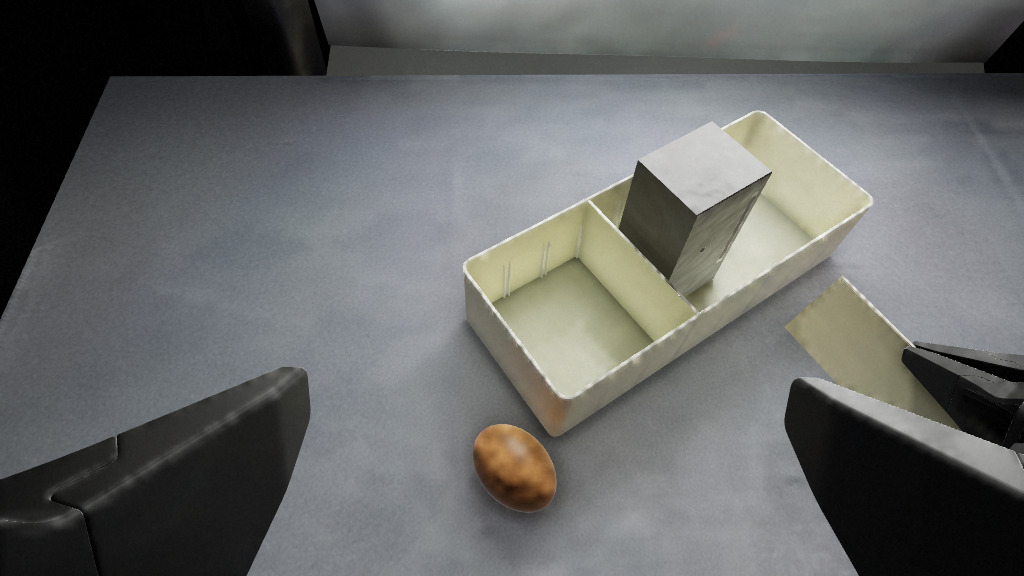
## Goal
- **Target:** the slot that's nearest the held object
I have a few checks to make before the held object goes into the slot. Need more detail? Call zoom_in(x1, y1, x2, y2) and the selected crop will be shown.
zoom_in(664, 90, 1024, 450)
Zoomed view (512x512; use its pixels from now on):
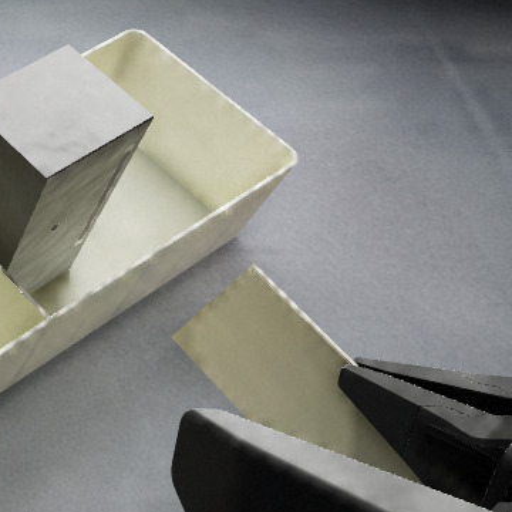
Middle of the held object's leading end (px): (209, 302)
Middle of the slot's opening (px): (102, 198)
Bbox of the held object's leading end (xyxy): [170, 263, 254, 336]
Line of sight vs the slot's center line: 74 deg
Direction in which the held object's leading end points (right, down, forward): [-0.56, -0.75, 0.35]
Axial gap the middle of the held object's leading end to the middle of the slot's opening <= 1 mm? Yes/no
No
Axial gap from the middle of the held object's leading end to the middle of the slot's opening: 68 mm
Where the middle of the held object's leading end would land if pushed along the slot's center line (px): (103, 204)
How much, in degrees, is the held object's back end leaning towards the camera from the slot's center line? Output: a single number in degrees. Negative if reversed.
-4
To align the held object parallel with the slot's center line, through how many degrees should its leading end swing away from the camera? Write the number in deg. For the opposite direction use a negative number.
4
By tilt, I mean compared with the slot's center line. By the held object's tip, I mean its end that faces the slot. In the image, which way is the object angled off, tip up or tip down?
Tip up
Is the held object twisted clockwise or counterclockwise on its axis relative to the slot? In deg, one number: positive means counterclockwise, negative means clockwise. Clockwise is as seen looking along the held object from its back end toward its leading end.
-5
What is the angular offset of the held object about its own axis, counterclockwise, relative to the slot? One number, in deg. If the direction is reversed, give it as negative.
-5
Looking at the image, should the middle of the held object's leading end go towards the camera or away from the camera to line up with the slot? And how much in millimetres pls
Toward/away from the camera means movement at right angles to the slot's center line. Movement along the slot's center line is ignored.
Can't tell exactly from this view: probably between 12 mm towards and 1 mm towards. I'd look again from closer, or from another side.
